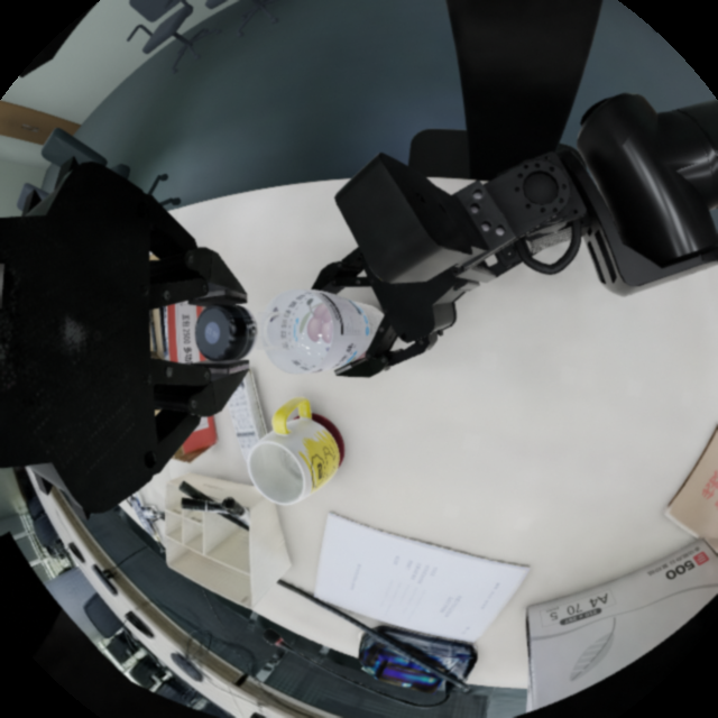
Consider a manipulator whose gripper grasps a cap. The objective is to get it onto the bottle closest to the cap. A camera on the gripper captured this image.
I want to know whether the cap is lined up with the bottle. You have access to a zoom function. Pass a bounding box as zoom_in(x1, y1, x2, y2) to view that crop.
zoom_in(200, 260, 320, 380)
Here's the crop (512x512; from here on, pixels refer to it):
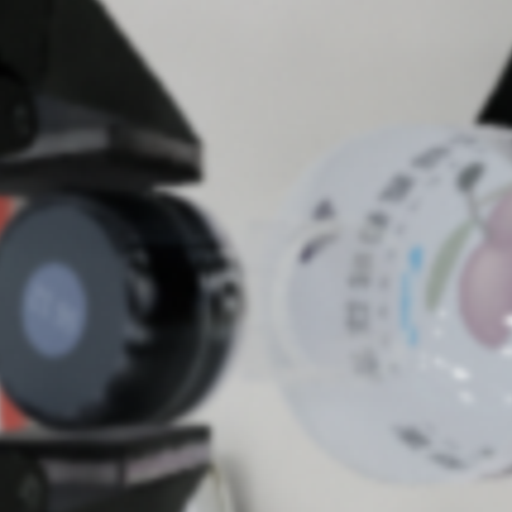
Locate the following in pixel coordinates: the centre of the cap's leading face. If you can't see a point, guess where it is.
[155, 307]
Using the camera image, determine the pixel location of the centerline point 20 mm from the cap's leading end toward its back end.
[54, 308]
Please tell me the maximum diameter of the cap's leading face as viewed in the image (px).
234 px
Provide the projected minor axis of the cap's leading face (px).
175 px
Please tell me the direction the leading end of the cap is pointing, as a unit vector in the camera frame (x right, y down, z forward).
[0.29, -0.08, 0.95]
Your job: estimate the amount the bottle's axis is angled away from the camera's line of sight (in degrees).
38°
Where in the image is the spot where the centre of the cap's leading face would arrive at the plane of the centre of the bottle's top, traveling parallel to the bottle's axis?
[260, 306]
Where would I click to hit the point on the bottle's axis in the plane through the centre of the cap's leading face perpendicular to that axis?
[164, 301]
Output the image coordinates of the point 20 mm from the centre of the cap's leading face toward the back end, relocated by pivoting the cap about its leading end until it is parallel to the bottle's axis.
[48, 308]
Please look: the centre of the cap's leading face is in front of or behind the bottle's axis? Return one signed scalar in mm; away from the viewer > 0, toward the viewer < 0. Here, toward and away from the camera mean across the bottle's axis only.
+1.7
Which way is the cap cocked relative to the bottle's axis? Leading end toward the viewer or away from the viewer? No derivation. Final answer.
Away
